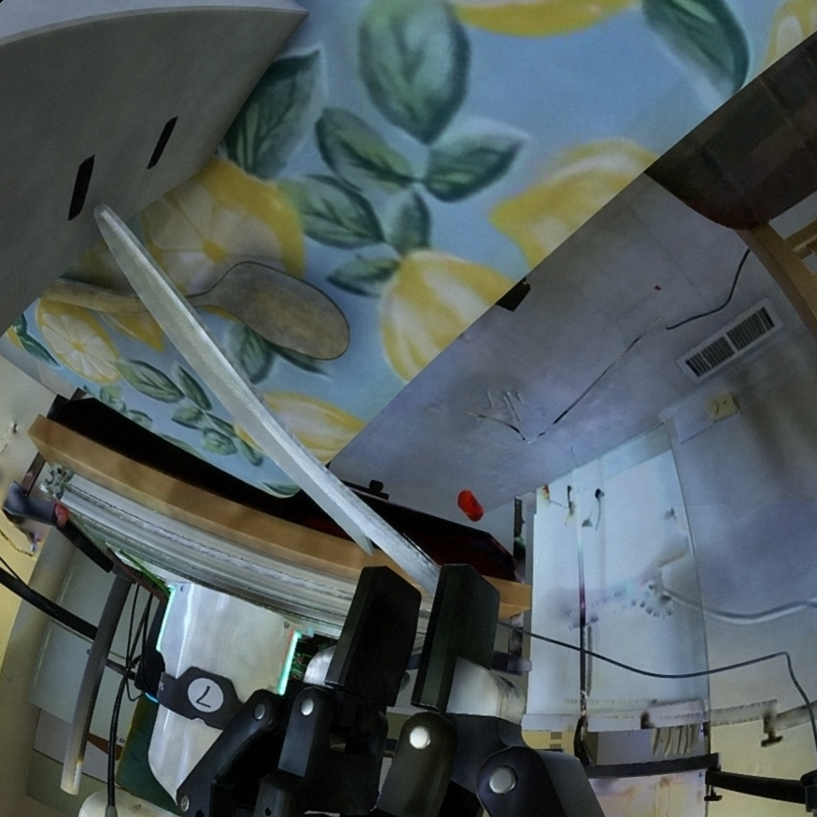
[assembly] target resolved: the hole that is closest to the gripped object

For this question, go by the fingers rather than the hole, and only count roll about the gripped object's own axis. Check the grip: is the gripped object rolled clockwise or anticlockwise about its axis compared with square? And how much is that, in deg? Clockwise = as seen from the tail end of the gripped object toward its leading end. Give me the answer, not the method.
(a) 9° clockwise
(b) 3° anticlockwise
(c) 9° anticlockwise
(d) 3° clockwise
c
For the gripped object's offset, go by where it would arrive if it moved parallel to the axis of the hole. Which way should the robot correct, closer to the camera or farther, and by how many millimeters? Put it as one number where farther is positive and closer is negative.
-7.0 mm
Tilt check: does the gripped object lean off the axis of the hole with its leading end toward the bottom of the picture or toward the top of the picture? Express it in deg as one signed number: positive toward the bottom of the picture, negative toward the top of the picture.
-14
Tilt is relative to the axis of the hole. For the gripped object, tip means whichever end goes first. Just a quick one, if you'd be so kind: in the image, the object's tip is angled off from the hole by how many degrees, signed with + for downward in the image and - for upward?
-14°
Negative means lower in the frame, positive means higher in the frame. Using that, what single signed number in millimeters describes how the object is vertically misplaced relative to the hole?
-1.0 mm
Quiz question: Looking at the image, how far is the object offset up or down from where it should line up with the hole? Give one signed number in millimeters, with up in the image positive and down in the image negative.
-1.0 mm
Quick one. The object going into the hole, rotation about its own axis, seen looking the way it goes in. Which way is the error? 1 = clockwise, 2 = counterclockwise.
2
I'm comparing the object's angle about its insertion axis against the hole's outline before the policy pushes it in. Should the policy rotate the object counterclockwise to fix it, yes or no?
No.
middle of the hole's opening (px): (80, 189)
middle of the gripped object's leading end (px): (96, 207)
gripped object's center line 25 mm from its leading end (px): (155, 289)
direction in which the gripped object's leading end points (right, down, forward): [-0.55, -0.72, -0.43]
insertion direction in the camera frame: [-0.69, -0.53, -0.49]
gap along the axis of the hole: 2.6 mm
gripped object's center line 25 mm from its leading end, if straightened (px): (175, 267)
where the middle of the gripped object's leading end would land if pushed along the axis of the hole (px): (88, 201)
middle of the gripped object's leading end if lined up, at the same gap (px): (88, 195)
